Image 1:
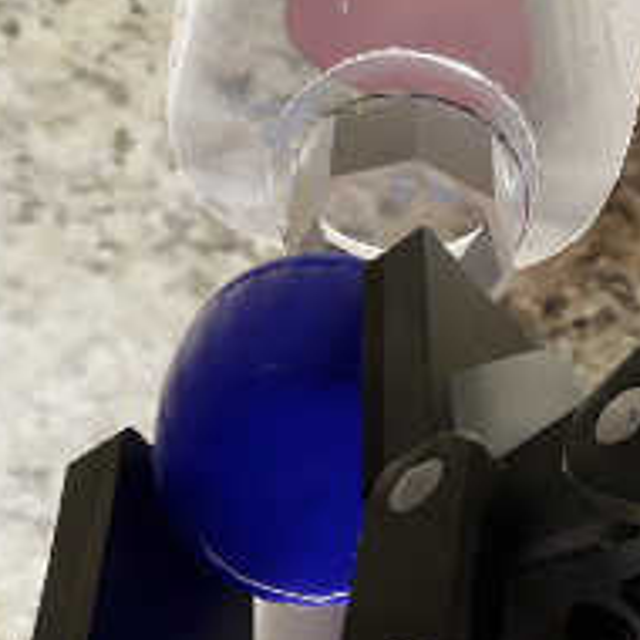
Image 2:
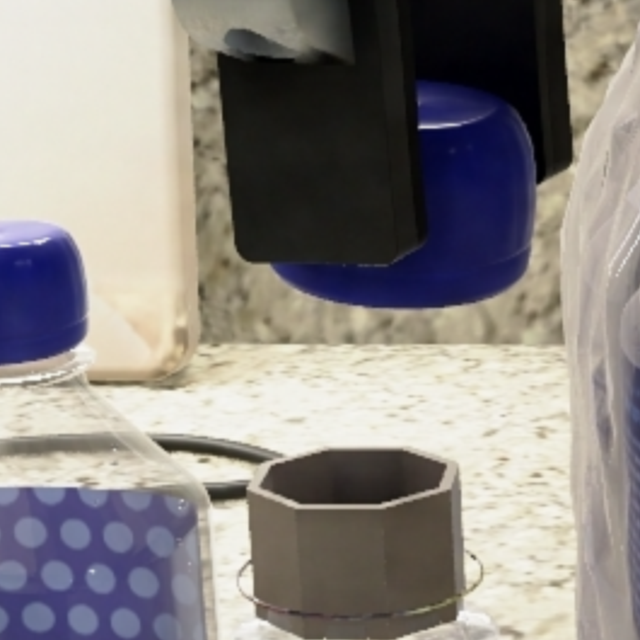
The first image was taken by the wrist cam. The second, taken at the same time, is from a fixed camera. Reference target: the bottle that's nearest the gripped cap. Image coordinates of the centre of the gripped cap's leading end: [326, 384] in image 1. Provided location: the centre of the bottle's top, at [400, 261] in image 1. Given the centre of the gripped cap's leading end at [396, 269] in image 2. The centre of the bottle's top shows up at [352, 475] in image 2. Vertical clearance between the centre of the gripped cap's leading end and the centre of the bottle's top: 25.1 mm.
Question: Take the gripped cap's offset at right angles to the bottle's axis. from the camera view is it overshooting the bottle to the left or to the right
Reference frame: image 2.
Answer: to the right

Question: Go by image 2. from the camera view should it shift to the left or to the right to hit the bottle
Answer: to the left

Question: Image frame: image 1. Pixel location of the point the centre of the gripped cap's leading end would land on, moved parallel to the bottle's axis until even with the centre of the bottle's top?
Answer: [338, 256]

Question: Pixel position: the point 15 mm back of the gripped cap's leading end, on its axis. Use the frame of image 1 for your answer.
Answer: [311, 459]

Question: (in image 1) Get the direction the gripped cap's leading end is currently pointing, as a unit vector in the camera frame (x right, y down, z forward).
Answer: [0.05, -0.27, 0.96]

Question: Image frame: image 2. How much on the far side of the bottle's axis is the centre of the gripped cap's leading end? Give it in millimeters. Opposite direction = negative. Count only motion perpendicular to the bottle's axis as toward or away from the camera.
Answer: 2.1

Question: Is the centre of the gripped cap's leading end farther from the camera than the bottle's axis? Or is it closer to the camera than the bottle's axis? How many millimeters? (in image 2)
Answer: 2.1 mm farther

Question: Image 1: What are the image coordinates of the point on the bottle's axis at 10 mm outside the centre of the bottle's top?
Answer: [398, 309]

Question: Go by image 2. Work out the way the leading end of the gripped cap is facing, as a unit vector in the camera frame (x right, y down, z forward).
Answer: [0.03, 0.94, 0.33]

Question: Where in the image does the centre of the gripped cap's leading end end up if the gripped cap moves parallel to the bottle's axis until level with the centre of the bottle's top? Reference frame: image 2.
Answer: [407, 467]

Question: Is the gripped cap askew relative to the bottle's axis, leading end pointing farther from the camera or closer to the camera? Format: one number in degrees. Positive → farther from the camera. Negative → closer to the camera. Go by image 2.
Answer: 5

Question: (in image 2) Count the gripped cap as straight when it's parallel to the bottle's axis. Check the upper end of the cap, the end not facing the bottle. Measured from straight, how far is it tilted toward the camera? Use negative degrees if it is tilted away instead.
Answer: 5°

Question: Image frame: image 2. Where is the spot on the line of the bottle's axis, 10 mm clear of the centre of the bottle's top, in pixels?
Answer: [348, 397]

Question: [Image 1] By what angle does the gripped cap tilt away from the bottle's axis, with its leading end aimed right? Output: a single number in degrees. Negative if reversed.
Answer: 3

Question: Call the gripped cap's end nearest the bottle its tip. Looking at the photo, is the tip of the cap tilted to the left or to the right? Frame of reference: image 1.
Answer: To the right.
